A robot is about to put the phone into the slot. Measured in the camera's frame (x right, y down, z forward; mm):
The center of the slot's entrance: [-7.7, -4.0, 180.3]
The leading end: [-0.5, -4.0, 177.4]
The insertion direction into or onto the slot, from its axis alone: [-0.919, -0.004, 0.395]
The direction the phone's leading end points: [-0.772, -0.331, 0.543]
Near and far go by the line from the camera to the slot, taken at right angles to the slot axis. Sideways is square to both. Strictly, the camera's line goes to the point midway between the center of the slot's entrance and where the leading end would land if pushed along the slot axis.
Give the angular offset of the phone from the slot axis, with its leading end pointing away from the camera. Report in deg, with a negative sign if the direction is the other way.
12
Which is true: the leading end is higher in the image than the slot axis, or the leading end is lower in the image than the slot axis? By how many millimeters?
0 mm
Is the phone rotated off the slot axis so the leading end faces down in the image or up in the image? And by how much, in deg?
up, 19°
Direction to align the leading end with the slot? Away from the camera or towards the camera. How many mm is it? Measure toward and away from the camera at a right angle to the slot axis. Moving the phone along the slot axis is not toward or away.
0 mm
